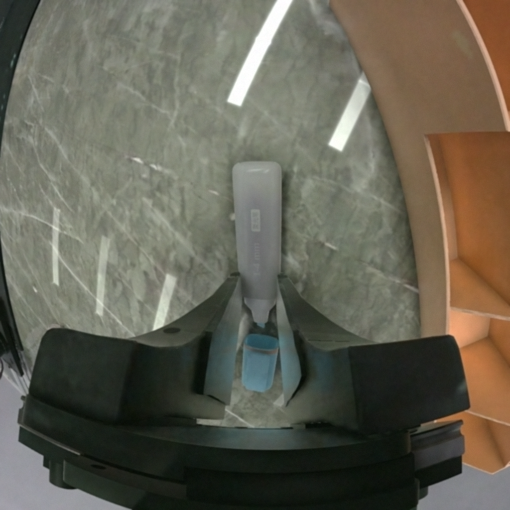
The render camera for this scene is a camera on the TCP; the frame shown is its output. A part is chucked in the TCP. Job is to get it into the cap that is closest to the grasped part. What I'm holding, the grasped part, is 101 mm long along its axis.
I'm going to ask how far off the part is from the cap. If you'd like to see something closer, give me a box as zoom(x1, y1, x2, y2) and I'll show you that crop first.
zoom(210, 280, 310, 380)
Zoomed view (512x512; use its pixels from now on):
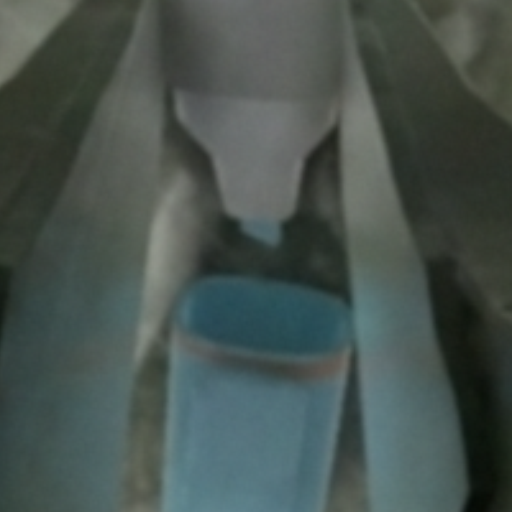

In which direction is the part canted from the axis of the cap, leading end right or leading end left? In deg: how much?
Right, 5.0°

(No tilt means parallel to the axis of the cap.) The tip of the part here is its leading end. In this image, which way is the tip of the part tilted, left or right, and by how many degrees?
Right, 5.0 degrees

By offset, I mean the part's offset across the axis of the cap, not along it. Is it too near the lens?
No

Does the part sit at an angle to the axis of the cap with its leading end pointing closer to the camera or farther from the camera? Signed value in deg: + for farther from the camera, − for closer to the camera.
4.9

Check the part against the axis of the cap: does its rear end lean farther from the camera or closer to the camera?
Closer

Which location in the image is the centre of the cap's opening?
(264, 317)

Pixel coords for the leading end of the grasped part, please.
(267, 240)

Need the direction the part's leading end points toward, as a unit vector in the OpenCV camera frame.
[0.03, 0.89, 0.46]

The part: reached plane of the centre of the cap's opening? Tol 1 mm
No

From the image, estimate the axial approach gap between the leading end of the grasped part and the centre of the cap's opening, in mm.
11.2 mm

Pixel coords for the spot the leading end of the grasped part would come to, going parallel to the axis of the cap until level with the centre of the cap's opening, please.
(260, 305)
